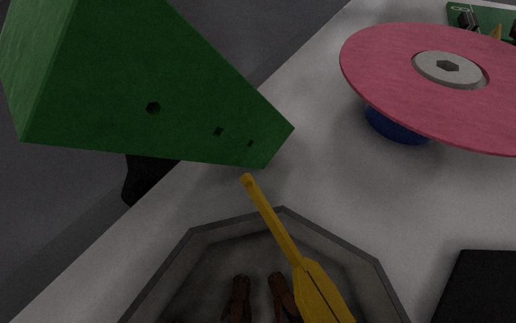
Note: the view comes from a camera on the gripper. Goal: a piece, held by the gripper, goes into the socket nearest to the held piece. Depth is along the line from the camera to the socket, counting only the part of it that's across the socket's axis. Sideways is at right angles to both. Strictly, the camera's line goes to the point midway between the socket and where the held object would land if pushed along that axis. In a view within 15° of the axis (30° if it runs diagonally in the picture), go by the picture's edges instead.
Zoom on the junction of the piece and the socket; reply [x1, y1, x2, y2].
[200, 80, 340, 220]
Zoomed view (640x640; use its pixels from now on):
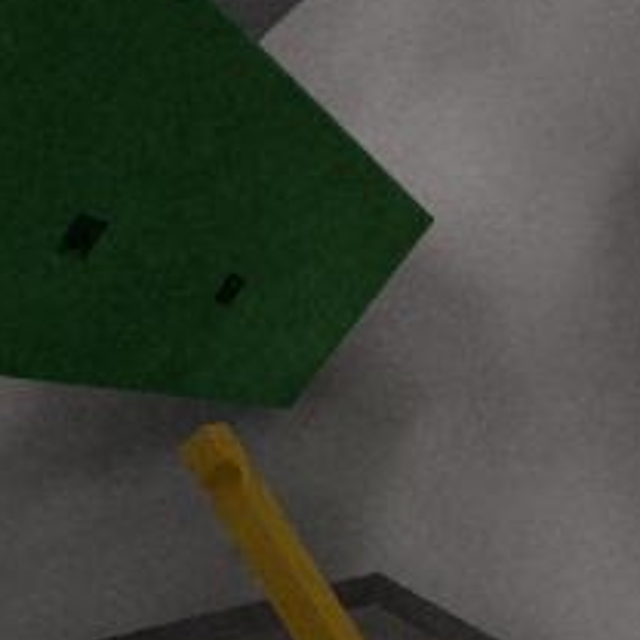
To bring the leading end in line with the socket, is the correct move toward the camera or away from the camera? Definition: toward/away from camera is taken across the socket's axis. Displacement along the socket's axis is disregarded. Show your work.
Leading end at (202, 435), socket at (82, 237)
Gap along the axis ≈ 25.3 mm
Pushed straight in, it lands at (76, 311)
Its miss has a component of 48.2 px away from the camera
Scale that way ≈ 4.85 px/mm
Offset = 48.2 / 4.85 = 9.9 mm
Final answer: toward
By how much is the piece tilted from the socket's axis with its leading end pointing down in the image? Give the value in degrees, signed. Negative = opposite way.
-13
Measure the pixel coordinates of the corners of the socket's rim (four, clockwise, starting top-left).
(79, 211), (108, 223), (84, 261), (54, 251)
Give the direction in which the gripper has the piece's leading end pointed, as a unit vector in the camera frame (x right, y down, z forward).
[-0.52, -0.79, 0.32]
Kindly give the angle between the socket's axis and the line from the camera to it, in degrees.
52°
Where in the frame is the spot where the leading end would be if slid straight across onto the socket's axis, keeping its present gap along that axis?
(219, 364)
